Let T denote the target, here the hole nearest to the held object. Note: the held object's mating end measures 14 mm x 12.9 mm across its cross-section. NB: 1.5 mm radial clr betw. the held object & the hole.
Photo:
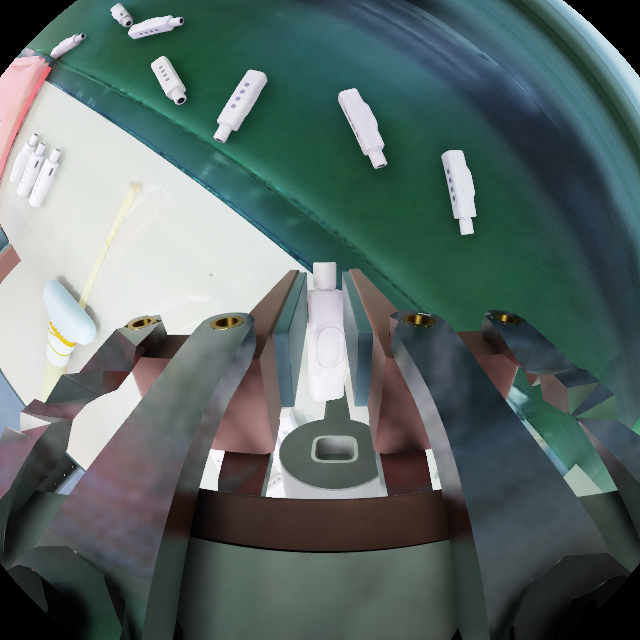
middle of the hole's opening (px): [334, 448]
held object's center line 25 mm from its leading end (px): [325, 341]
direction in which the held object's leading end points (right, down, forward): [0.02, 0.97, 0.25]
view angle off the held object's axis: 60°
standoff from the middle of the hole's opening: 21 mm

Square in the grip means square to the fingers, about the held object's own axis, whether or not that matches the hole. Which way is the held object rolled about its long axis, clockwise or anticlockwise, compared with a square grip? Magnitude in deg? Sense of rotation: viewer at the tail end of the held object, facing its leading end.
anticlockwise, 15°

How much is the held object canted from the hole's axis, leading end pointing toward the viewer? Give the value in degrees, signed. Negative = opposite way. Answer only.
-1

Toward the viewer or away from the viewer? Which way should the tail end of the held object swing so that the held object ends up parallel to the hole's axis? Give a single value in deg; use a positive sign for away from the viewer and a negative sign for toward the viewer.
1

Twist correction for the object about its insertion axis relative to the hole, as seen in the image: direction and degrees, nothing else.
clockwise 17°

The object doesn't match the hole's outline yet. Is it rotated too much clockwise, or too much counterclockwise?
It's rotated too much counterclockwise.

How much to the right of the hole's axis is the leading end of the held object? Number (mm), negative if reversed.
-4

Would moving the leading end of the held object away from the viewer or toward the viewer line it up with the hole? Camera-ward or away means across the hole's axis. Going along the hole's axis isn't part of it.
toward

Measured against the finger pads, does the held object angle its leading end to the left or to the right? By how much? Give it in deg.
0°
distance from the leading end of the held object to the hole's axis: 13 mm
